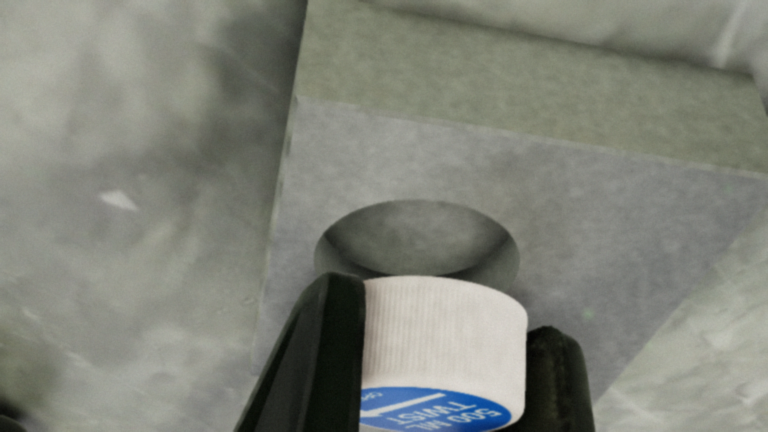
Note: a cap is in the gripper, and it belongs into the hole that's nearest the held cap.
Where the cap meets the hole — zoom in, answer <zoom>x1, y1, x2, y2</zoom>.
<zoom>220, 52, 600, 432</zoom>
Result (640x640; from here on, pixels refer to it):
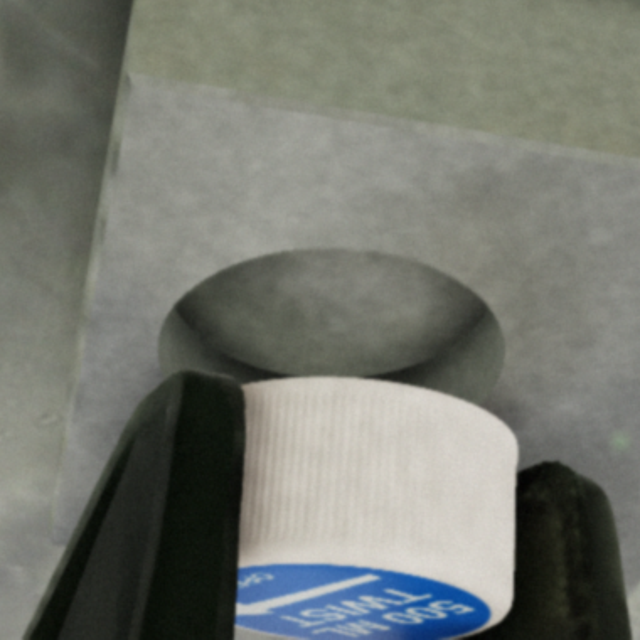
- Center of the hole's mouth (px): (330,359)
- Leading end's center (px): (347,441)
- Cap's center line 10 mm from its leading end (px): (341,551)
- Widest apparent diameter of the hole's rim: 346 px
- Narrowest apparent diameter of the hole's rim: 204 px
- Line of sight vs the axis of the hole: 54 deg
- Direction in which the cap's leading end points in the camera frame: [0.08, -0.89, 0.45]
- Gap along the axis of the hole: 7 mm
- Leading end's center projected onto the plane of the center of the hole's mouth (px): (347,377)

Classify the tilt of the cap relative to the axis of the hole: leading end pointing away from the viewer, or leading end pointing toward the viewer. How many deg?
Toward, 12 deg

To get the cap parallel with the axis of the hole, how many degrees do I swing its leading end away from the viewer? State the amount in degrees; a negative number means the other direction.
12

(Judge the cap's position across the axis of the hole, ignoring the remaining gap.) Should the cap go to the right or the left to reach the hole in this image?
The left

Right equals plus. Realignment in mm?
-2 mm

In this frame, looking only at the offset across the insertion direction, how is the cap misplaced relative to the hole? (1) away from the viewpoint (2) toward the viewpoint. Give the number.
1

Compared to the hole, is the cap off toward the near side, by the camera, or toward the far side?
Toward the far side, 3 mm.
